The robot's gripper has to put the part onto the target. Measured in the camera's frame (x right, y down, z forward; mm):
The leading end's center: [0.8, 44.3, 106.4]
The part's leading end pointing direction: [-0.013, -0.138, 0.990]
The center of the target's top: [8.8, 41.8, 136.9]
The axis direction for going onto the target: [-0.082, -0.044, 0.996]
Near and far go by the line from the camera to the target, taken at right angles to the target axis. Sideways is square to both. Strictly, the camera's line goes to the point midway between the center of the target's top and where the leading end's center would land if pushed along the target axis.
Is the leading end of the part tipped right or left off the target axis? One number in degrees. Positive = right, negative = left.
5
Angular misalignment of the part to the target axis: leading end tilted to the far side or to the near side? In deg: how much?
Near side, 4 degrees
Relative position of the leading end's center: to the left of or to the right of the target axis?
Left
